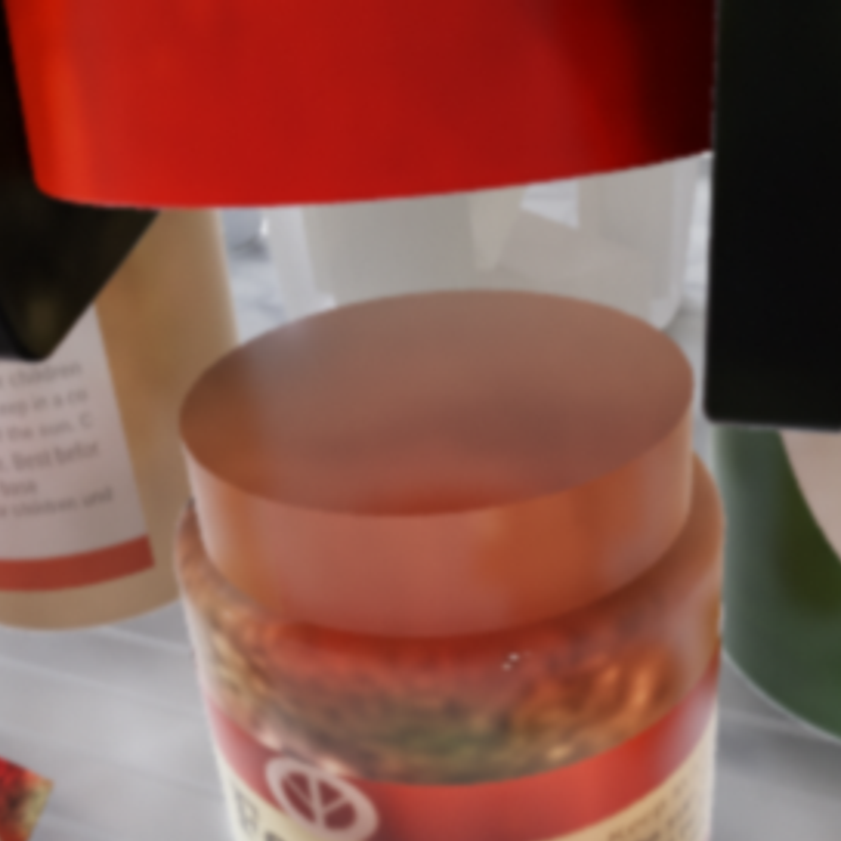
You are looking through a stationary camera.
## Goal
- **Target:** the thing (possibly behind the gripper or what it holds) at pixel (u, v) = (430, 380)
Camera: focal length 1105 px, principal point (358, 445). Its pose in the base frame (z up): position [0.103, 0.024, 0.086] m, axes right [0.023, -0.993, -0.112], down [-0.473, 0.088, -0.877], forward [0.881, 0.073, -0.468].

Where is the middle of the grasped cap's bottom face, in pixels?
(397, 144)

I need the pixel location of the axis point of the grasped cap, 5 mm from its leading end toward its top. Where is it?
(390, 60)

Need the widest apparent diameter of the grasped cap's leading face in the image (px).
735

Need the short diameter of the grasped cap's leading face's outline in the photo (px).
87

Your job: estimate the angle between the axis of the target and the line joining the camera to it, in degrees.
65.0

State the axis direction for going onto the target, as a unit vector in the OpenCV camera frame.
[0.11, 0.88, 0.47]

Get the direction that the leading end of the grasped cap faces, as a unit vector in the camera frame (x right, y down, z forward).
[0.09, 0.93, 0.36]

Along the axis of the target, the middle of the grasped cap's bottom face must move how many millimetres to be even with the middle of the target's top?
20 mm

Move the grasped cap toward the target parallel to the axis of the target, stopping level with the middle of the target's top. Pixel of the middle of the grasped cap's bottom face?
(424, 429)

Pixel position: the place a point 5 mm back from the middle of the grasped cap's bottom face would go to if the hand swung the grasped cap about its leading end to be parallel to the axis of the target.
(389, 62)

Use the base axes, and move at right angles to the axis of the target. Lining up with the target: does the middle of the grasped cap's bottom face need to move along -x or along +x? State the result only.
+x

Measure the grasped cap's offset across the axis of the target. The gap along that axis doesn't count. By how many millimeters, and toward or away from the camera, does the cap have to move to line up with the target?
8 mm away from the camera.

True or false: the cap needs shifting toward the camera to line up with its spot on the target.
False

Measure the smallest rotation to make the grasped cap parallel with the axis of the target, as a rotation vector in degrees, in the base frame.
[-1, -7, 0]

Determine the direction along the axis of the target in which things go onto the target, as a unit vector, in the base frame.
[0.00, 0.00, -1.00]

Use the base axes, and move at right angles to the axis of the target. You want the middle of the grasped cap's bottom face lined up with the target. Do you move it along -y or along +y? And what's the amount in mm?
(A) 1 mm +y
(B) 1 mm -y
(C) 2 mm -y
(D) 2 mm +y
B

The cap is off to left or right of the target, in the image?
Left

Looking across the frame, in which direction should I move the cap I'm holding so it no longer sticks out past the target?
To the right.

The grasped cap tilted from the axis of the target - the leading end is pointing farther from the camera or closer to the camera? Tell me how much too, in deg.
6.7° closer

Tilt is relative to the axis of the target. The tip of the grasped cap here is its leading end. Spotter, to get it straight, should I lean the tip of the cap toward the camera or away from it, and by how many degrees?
Away from the camera, 6.7°

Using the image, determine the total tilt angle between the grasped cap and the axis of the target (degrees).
6.8
